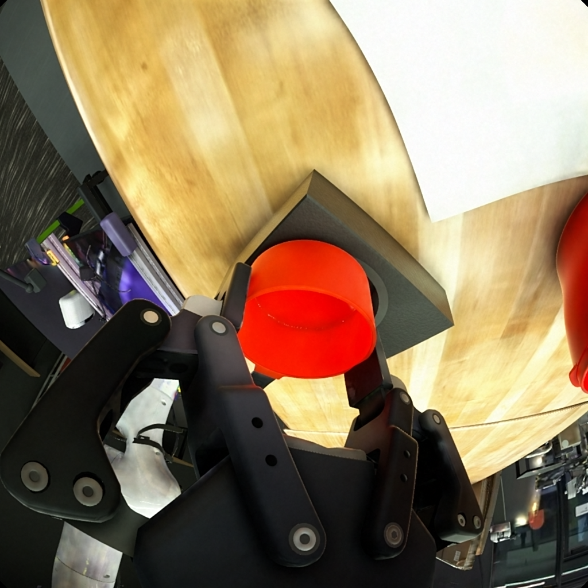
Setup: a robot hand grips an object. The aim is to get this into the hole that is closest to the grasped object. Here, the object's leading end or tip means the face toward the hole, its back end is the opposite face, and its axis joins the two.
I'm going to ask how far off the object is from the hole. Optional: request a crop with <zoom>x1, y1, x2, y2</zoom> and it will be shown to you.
<zoom>180, 170, 460, 450</zoom>
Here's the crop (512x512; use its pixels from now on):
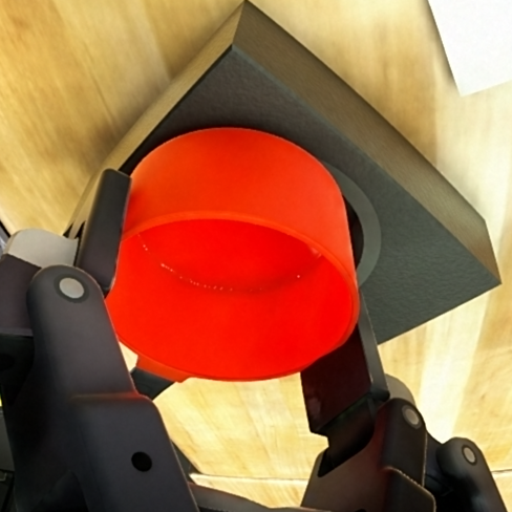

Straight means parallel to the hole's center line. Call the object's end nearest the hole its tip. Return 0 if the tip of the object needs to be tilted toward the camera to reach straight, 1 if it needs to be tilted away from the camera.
0

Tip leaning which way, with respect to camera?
Away from the camera.

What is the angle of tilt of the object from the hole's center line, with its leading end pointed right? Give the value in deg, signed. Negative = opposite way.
-3

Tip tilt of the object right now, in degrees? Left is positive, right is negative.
+3°

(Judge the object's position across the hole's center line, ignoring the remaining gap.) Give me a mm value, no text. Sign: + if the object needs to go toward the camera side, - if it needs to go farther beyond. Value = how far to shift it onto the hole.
-16

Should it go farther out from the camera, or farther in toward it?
Farther out from the camera, 16 mm.

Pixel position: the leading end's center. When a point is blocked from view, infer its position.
(233, 218)

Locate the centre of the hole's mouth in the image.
(254, 245)

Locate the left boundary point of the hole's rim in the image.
(148, 227)

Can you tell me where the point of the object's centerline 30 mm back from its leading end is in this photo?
(223, 305)

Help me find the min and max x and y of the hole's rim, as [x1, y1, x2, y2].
[149, 158, 363, 308]

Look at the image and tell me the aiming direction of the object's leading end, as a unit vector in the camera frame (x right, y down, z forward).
[0.12, -0.68, 0.72]

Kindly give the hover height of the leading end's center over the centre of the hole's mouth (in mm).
6 mm

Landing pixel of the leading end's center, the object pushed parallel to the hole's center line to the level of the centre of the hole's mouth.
(236, 203)

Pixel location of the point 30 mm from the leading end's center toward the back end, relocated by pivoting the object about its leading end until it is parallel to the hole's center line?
(216, 307)

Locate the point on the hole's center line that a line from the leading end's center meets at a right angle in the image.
(252, 259)
